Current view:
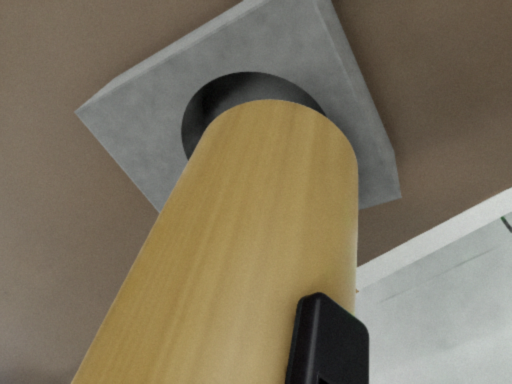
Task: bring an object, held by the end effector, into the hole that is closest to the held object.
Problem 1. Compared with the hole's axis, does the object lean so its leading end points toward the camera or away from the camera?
toward
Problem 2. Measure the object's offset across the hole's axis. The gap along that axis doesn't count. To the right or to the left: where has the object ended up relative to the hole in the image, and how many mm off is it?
To the right, 13.6 mm
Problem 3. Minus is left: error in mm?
13.6 mm
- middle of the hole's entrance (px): (255, 147)
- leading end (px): (275, 169)
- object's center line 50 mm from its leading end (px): (257, 242)
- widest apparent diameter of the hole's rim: 157 px
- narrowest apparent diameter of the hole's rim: 132 px
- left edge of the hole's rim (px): (180, 124)
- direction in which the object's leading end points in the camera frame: [0.19, -0.65, 0.74]
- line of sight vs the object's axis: 39 degrees
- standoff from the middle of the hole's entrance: 14.9 mm
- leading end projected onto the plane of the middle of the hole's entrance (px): (279, 153)
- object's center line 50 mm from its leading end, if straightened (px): (258, 238)
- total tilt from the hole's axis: 3 degrees
